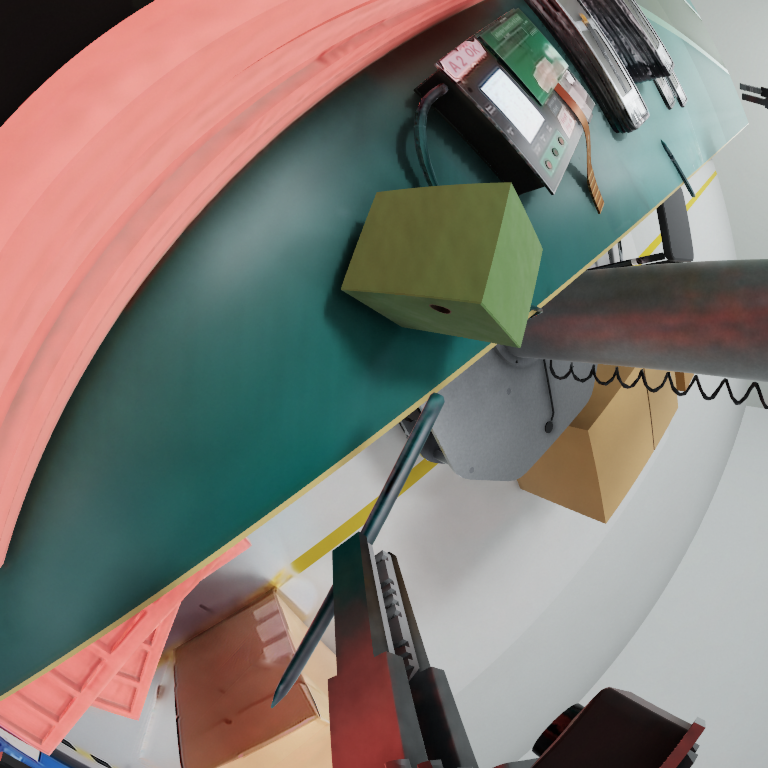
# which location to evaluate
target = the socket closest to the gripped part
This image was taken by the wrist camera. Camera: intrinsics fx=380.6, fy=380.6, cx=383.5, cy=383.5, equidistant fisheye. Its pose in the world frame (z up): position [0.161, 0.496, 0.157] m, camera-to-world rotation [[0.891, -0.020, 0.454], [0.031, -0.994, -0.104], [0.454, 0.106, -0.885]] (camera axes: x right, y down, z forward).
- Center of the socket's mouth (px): (440,309)
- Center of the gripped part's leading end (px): (439,395)
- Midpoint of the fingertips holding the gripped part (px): (365,556)
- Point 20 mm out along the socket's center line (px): (423,364)
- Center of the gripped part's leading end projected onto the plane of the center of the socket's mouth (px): (462,317)
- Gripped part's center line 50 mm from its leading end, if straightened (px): (394,532)
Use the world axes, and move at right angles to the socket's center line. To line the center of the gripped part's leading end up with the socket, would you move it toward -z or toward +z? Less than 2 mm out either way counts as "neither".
-z
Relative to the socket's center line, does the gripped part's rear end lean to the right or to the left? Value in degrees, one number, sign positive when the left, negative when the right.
9
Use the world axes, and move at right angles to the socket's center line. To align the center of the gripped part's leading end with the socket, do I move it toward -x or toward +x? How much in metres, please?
-x, 0.0075 m
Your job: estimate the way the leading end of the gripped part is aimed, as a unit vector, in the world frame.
[0.49, 0.87, -0.04]
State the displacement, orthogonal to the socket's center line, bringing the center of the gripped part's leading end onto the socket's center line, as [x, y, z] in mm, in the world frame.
[-7.5, 2.4, -2.9]
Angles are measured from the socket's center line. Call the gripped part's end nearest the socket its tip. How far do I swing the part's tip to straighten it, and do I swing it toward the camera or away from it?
8°, toward the camera
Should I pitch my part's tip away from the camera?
No.
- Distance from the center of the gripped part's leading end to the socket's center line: 0.0084 m
